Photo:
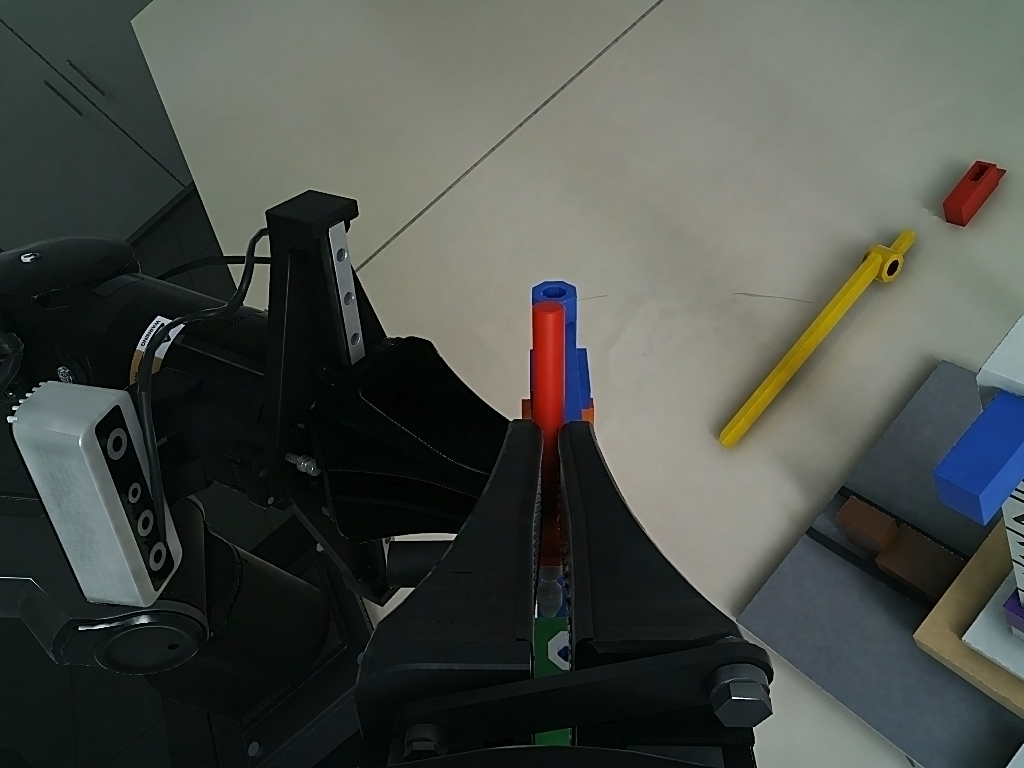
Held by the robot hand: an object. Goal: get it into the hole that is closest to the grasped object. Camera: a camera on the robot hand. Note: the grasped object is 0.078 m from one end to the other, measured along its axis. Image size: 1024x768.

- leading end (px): (549, 613)
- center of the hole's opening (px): (570, 650)
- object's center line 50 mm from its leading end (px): (548, 431)
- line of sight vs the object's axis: 47°
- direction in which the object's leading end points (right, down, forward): [0.02, 0.89, 0.46]
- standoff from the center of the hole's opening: 12.2 mm
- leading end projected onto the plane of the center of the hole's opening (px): (549, 645)
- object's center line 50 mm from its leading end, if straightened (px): (549, 454)

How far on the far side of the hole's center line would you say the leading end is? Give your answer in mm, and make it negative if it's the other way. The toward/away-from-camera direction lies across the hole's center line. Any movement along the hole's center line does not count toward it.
1.2

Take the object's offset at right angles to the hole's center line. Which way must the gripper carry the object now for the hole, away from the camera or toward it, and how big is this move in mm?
Toward the camera, 1.2 mm.

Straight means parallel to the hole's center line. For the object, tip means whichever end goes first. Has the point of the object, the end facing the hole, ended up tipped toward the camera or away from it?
Toward the camera
